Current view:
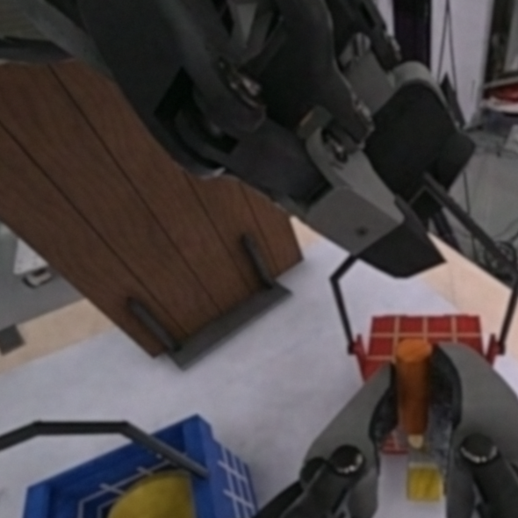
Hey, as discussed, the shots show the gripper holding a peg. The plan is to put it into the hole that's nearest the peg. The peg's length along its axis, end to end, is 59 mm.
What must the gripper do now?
Tilt the peg's rear end 11.5° toward the viewer, pivoting on its lower end. Move the peg 0.44 cm to the right and 0.65 cm away from the viewer. Then slide it straight in.
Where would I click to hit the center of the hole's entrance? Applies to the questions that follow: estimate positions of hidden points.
x=424, y=446
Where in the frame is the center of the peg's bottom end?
x=415, y=444
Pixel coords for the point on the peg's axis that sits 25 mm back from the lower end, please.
x=414, y=410
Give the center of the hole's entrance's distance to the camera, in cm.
18.1 cm
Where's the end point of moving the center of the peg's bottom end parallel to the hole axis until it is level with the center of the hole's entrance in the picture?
x=416, y=458
